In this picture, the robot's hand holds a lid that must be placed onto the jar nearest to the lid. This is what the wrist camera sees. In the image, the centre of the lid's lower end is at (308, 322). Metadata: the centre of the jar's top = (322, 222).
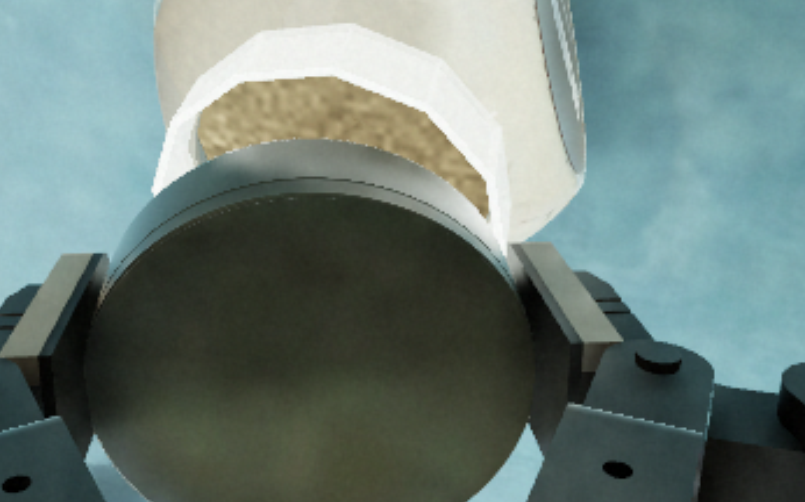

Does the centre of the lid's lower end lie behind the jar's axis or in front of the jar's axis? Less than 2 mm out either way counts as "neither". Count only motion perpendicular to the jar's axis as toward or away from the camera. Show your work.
Leading end at (308, 322), jar at (322, 222)
Gap along the axis ≈ 11.3 mm
Pushed straight on, it lands at (323, 274)
Its miss has a component of 48.8 px away from the viewer
Scale that way ≈ 4.45 px/mm
Offset = 48.8 / 4.45 = 11.0 mm
Answer: behind

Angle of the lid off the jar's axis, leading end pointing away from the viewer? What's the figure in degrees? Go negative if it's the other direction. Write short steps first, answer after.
Leading end at (308, 322)
10 mm back along its center line: (309, 362)
If it were straight, that would be at (292, 369)
The difference has a component of 9.6 px toward the viewer
At about 4.4 px/mm, that's 9.6 / 4.4 = 2.2 mm
Its back end leans asin(2.2 / 10) = 13° that way, so its leading end points away from the viewer
Answer: 13

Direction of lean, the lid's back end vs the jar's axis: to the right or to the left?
right

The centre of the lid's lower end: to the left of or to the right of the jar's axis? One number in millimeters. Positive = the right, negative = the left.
2.9

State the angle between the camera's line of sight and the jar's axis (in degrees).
41

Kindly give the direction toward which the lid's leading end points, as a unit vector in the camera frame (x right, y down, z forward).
[-0.01, -0.43, 0.90]

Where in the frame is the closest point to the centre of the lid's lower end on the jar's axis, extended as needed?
(306, 269)
